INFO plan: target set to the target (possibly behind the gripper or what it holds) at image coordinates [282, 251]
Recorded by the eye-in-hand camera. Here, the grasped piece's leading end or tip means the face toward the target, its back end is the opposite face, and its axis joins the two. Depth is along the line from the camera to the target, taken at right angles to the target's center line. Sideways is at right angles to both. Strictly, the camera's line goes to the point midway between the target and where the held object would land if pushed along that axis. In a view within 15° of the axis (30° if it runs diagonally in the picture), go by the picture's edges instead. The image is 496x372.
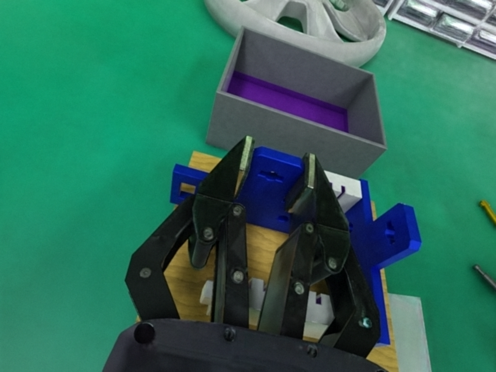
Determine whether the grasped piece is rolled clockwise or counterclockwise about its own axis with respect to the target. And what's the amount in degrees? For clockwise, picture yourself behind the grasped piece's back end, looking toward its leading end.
0°
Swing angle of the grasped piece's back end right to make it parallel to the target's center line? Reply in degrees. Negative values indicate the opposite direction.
0
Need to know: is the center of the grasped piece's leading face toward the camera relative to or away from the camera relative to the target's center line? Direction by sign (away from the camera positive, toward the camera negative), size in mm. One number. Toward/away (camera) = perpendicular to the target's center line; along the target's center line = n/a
0.4
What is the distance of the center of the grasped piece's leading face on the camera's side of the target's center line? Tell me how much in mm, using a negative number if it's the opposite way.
-0.4
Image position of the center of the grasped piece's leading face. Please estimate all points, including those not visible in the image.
(245, 218)
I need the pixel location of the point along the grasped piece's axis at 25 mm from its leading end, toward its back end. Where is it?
(256, 199)
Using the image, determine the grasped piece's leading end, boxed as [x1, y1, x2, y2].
[169, 195, 315, 241]
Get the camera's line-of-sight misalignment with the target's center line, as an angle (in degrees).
31
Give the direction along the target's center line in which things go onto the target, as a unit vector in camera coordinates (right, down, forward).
[-0.26, 0.54, 0.80]
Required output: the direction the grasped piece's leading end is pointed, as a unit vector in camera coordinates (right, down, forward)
[-0.27, 0.55, 0.79]
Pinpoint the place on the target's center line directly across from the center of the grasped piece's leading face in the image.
(284, 249)
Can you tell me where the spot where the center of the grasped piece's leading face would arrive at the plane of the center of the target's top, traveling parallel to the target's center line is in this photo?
(244, 220)
